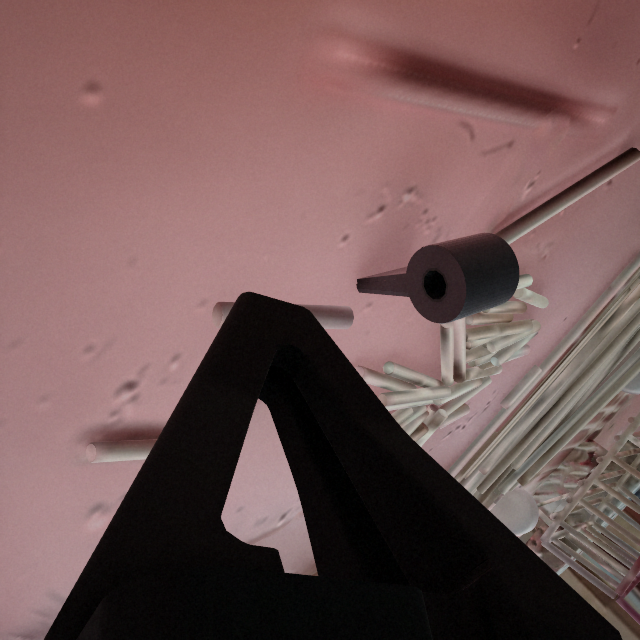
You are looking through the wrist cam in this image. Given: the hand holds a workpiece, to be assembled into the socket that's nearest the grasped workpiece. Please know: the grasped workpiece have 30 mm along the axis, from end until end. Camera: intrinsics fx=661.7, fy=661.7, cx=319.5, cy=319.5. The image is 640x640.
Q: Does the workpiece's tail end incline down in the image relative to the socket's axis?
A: no
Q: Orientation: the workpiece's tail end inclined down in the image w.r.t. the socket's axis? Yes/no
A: no
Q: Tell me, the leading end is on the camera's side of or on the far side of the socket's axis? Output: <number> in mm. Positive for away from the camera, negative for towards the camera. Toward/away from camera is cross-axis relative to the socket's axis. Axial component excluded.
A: -8
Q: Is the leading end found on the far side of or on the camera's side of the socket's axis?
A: camera's side
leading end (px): (347, 317)
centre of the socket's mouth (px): (434, 285)
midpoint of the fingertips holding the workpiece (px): (267, 315)
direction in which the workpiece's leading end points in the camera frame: [0.81, 0.02, 0.58]
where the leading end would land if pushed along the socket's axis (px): (458, 284)
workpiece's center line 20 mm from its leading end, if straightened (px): (270, 340)
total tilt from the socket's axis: 14 degrees
